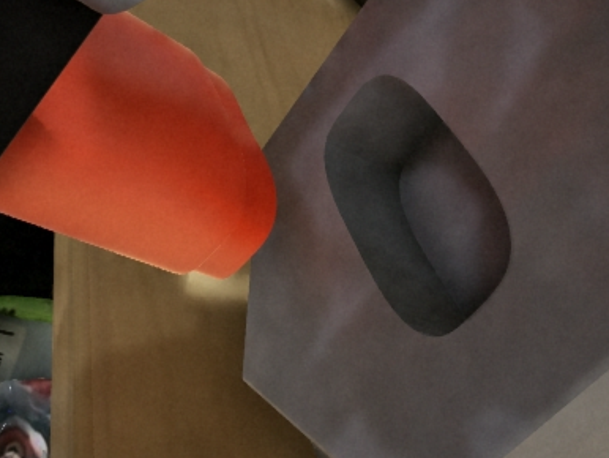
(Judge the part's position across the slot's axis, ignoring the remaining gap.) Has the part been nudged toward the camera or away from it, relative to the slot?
Away from it
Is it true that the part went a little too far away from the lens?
Yes
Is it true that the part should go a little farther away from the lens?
No
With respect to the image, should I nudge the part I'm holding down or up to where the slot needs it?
up
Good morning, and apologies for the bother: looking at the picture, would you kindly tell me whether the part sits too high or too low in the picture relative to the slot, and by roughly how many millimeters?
Too low, by 7 mm
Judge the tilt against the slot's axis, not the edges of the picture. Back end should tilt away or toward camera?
away
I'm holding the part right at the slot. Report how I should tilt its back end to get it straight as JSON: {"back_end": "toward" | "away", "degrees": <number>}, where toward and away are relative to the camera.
{"back_end": "away", "degrees": 7}
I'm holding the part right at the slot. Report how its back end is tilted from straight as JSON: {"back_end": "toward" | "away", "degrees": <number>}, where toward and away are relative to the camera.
{"back_end": "toward", "degrees": 7}
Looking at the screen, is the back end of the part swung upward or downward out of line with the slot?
upward
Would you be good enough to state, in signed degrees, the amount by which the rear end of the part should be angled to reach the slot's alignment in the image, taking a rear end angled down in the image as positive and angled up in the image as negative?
+5°
